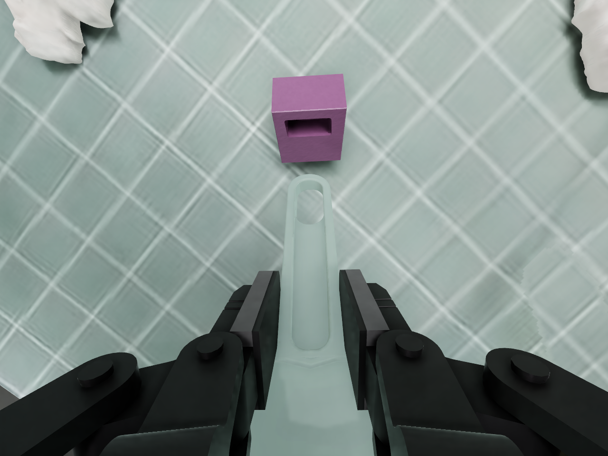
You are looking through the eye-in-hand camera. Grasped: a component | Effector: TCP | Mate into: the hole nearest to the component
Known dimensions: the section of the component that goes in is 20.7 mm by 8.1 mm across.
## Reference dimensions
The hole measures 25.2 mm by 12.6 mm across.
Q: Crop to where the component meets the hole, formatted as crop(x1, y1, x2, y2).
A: crop(120, 40, 420, 340)
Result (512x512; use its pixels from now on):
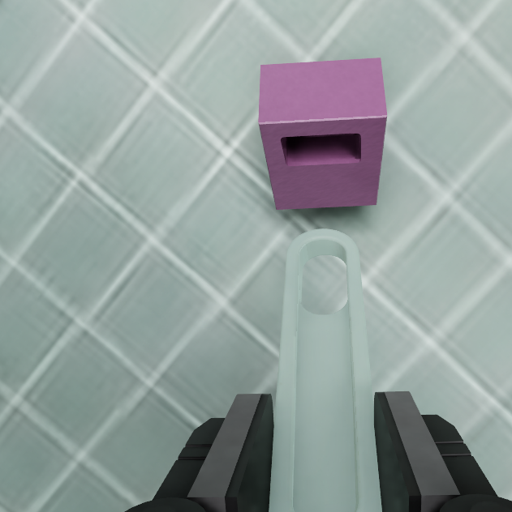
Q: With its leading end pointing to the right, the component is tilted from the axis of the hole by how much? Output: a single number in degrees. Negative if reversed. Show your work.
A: Leading end at (324, 236)
50 mm back along its center line: (324, 391)
If it were straight, that would be at (329, 404)
The difference has a component of 4.4 px to the left
At about 4.13 px/mm, that's 4.4 / 4.13 = 1.1 mm
Its rear end leans asin(1.1 / 50) = 1° that way, so its leading end points to the right
Final answer: +1
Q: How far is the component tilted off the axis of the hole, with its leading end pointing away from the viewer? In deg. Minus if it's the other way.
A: +10
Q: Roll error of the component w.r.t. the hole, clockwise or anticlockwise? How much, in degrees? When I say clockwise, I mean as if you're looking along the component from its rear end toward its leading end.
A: 1° clockwise
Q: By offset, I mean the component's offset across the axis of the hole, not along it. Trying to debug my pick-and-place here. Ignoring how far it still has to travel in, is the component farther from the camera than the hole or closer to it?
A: Farther
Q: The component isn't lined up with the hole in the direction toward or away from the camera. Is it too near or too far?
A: Too far
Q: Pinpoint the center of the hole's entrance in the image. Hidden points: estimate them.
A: (322, 150)
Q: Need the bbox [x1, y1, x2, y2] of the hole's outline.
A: [280, 132, 362, 166]
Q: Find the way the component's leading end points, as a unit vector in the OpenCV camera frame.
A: [0.01, -0.83, 0.56]
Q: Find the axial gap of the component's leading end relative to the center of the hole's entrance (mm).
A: 30.6
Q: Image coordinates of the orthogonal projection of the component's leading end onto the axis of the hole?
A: (324, 231)
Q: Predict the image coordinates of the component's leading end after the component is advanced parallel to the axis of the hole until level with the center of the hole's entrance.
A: (321, 156)
